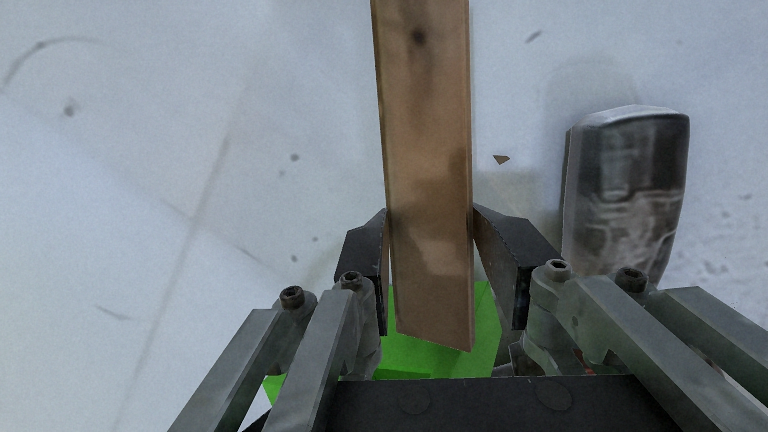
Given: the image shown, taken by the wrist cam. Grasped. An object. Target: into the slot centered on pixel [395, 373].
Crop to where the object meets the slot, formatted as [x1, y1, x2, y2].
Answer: [230, 42, 620, 432]
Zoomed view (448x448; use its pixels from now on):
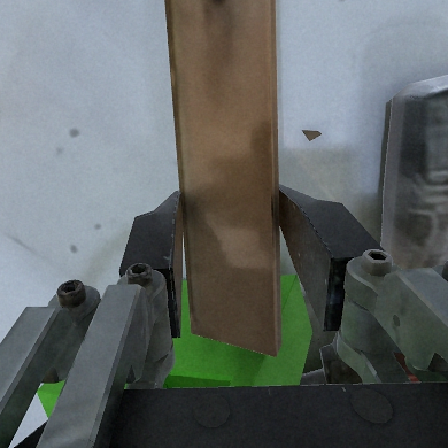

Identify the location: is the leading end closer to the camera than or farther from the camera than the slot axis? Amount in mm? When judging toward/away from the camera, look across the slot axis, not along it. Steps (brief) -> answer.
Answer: Leading end at (235, 340), slot at (189, 380)
Gap along the axis ≈ 12.5 mm
Pushed straight in, it lands at (243, 367)
Its miss has a component of 6.1 px closer to the camera
Scale that way ≈ 1.69 px/mm
Offset = 6.1 / 1.69 = 3.6 mm
Answer: Closer, 3.6 mm

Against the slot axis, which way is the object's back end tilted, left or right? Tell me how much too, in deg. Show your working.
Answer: Leading end at (235, 340)
50 mm back along its center line: (229, 214)
If it were straight, that would be at (197, 219)
The difference has a component of 31.3 px right
At about 2.78 px/mm, that's 31.3 / 2.78 = 11.3 mm
Its back end leans asin(11.3 / 50) = 13° that way, so its leading end points left
Answer: Right, 13°

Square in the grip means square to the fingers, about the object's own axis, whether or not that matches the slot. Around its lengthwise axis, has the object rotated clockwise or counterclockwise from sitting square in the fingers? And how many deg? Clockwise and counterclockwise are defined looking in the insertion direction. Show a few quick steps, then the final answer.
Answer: Across its leading end, its midline runs from (195, 330) to (279, 350)
Square in the fingers, that would run from (191, 342) to (279, 338)
So it's rolled about 26° clockwise
Answer: Clockwise, 26°

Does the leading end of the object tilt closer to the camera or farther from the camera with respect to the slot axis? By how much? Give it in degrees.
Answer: Farther, 3°

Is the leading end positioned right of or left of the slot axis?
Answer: Right

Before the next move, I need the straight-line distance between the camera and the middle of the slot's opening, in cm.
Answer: 16.1 cm

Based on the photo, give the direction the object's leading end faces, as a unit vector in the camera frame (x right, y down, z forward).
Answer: [0.08, 0.97, 0.21]

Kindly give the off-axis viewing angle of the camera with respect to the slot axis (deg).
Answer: 54°
